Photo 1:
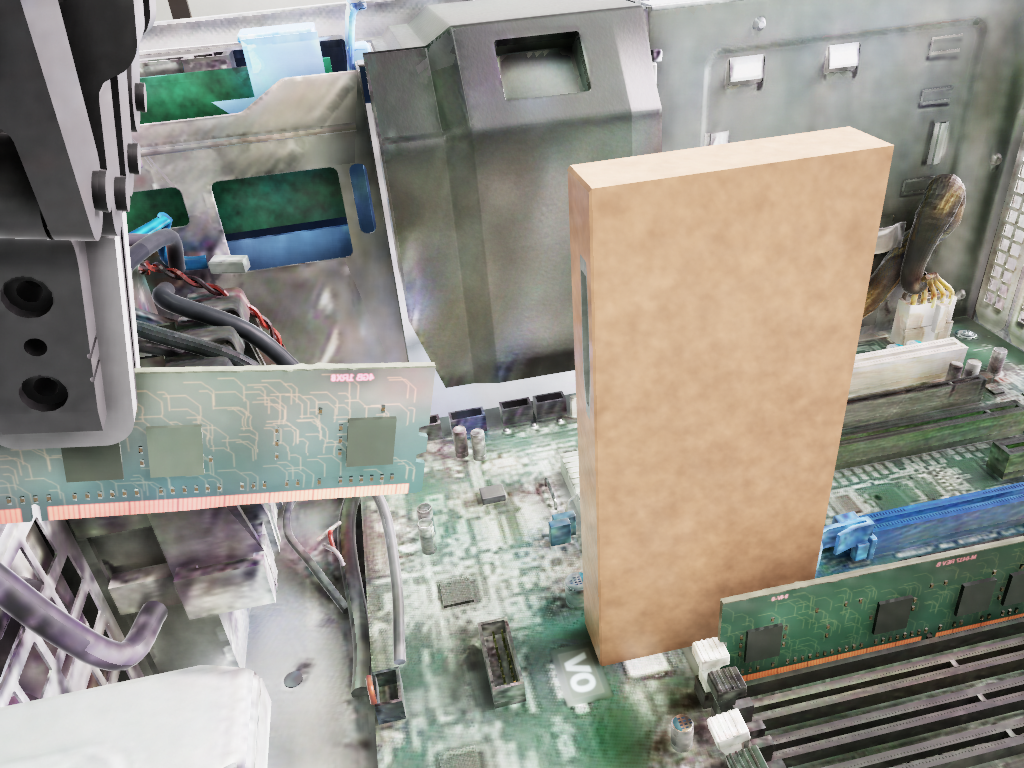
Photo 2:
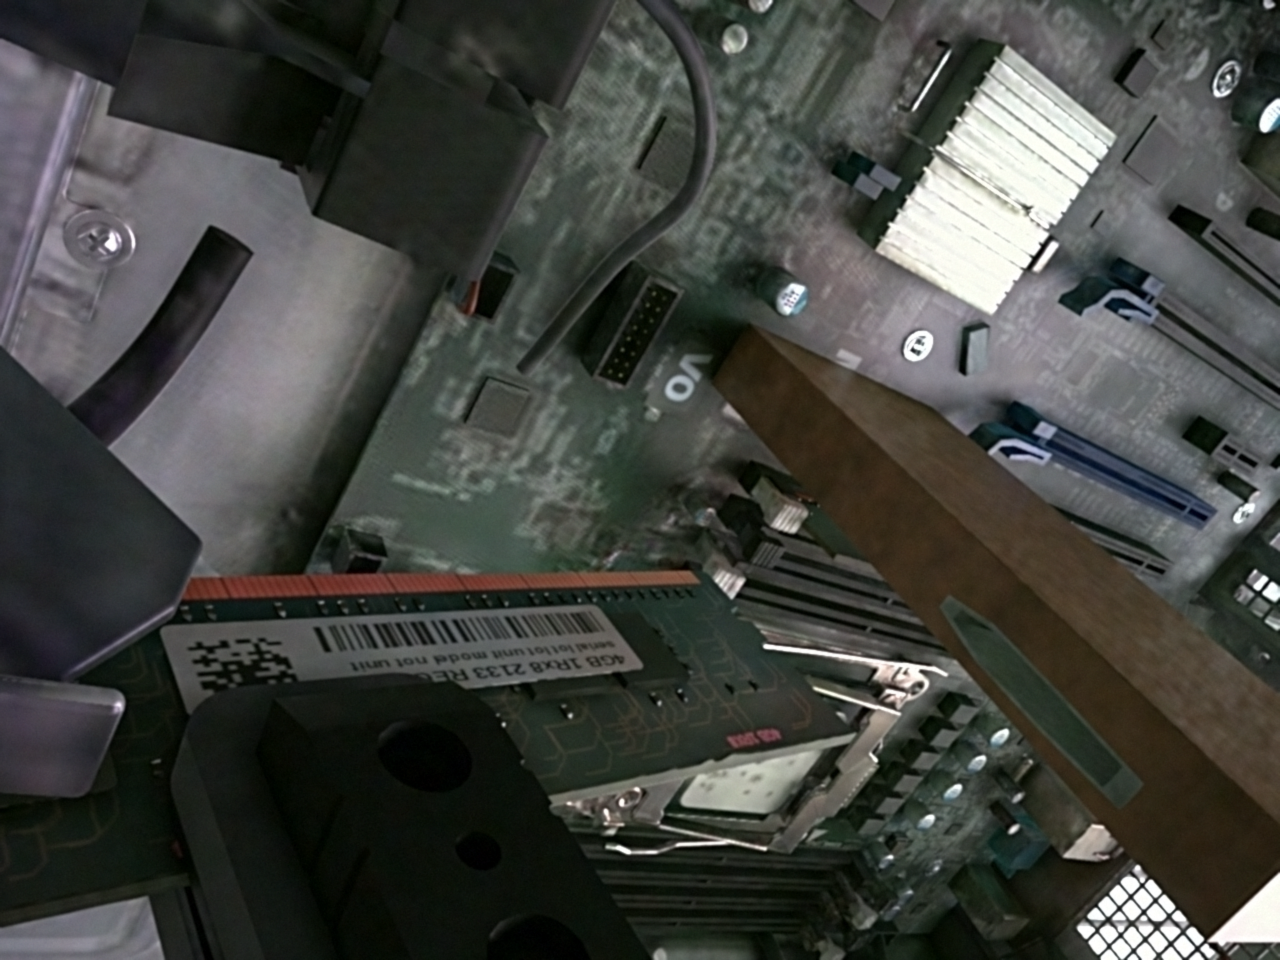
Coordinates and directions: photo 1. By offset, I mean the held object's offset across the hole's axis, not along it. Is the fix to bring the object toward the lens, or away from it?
Away from the lens, 2.5 mm.

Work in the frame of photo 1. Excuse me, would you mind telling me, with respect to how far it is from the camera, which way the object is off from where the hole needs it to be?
Too near the camera

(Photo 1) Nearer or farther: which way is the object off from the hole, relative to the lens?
Nearer

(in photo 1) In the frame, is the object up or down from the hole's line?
It's down from the line in the frame.

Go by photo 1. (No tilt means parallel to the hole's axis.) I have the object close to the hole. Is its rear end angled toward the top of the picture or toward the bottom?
Top

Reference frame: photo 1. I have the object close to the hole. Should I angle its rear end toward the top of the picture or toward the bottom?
Bottom

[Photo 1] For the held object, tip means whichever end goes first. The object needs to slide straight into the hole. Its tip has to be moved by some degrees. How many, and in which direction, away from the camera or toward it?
12 degrees, toward the camera.

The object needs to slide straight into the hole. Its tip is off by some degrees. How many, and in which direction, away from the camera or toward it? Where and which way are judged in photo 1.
12 degrees, away from the camera.
